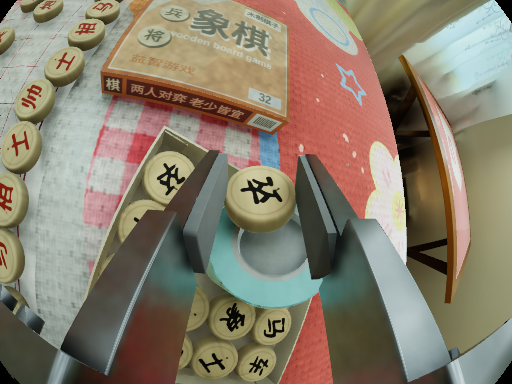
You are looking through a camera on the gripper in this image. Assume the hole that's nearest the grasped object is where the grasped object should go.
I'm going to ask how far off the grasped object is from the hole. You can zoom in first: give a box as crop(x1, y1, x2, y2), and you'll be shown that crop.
crop(170, 140, 390, 360)
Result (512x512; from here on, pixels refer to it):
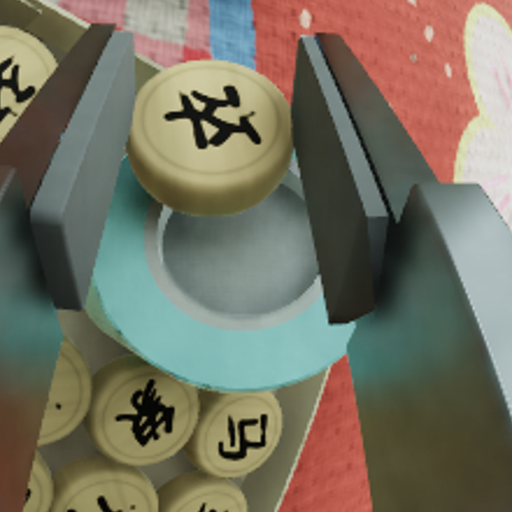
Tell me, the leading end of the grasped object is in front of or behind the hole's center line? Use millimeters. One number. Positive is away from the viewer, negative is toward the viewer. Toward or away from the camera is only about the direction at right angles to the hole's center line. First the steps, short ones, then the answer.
Leading end at (208, 153), hole at (243, 232)
Gap along the axis ≈ 5.8 mm
Pushed straight in, it lands at (210, 169)
Its miss has a component of 64.0 px away from the viewer
Scale that way ≈ 4.97 px/mm
Offset = 64.0 / 4.97 = 12.9 mm
Answer: 12.9
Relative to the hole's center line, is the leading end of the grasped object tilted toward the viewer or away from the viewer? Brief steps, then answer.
If it were straight, the grasped object would be seen about 30° from end-on
It's seen about 35° from end-on
Its back end leans 35 - 30 = 5° away from the viewer, so its leading end points toward the viewer
Answer: toward
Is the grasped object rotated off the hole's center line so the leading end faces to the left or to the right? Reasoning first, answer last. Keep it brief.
Leading end at (208, 153)
10 mm back along its center line: (211, 118)
If it were straight, that would be at (206, 123)
The difference has a component of 4.7 px to the right
At about 6.17 px/mm, that's 4.7 / 6.17 = 0.8 mm
Its back end leans asin(0.8 / 10) = 5° that way, so its leading end points to the left
Answer: left
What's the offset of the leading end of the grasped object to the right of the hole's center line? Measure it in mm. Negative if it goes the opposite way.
-5.9
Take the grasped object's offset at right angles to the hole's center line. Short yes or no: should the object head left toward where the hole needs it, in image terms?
No
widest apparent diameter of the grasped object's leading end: 151 px
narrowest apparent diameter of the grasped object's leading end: 124 px
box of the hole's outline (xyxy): [157, 157, 328, 316]
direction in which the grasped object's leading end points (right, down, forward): [-0.02, 0.63, 0.78]
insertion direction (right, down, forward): [0.05, 0.55, 0.83]
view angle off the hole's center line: 21°
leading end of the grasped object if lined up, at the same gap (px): (244, 220)
